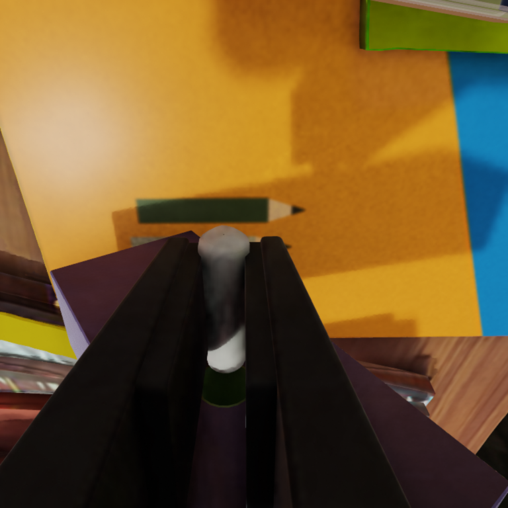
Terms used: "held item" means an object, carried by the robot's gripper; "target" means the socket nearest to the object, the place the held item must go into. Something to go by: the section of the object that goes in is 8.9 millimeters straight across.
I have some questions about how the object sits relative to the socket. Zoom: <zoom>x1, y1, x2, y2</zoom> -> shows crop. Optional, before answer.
<zoom>110, 240, 330, 460</zoom>
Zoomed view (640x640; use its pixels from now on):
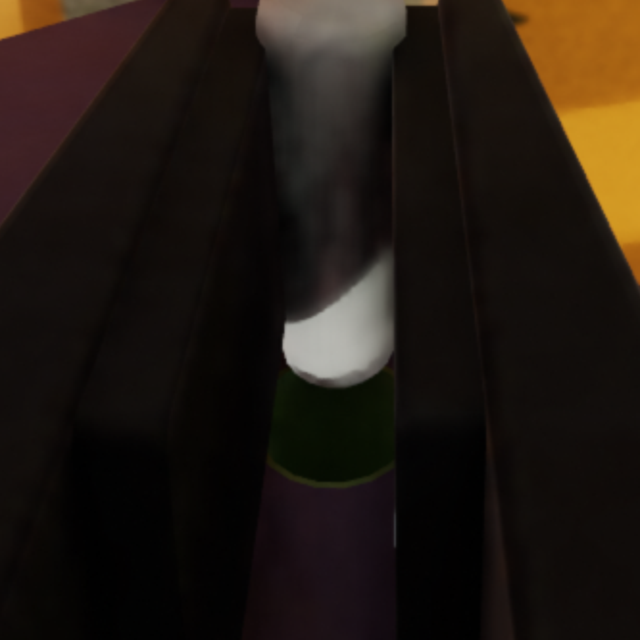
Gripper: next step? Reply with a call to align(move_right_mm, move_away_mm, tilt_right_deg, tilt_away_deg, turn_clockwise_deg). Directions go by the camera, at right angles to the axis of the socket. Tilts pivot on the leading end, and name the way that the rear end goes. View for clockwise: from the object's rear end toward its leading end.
align(-0.3, -3.4, 0, 1, 0)
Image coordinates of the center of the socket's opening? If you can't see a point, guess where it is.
(335, 416)
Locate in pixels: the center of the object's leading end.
(338, 356)
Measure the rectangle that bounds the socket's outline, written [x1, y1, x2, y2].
[257, 358, 412, 482]
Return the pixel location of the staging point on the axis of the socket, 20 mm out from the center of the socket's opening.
(333, 201)
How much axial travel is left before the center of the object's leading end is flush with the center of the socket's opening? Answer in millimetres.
2.6 mm
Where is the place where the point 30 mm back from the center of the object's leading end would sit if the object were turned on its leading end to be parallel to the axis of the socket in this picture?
(336, 4)
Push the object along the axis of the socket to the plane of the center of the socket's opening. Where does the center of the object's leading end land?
(339, 380)
